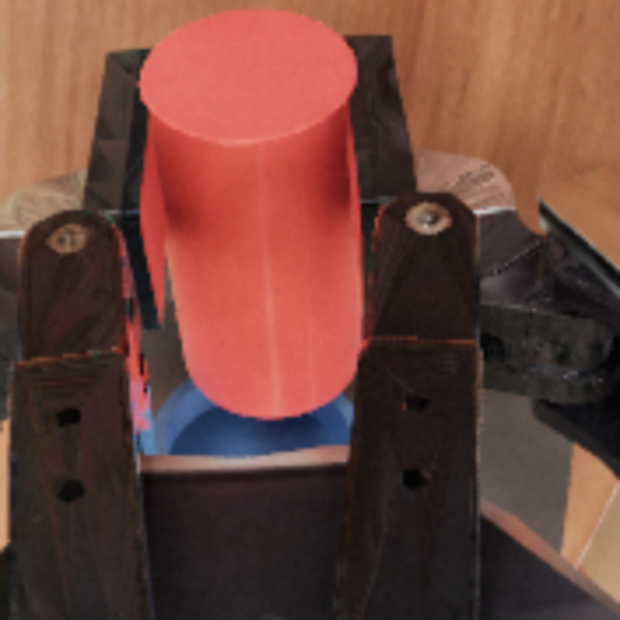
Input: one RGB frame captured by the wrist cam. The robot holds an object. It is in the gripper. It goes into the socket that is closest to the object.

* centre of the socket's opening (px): (258, 448)
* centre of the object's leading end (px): (273, 349)
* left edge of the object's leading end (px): (185, 347)
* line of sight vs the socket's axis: 28°
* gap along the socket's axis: 2.5 mm
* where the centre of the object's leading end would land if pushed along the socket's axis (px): (272, 357)

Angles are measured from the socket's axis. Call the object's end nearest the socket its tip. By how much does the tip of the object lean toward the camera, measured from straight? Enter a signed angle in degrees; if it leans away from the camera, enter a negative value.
6°

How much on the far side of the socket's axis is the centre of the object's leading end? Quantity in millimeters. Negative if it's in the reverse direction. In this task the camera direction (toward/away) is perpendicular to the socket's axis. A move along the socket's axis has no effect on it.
+18.0

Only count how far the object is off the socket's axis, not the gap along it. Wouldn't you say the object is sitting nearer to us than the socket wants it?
No

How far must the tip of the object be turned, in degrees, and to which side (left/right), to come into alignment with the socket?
6 degrees, left

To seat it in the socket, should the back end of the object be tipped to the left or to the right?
right
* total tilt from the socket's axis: 9°
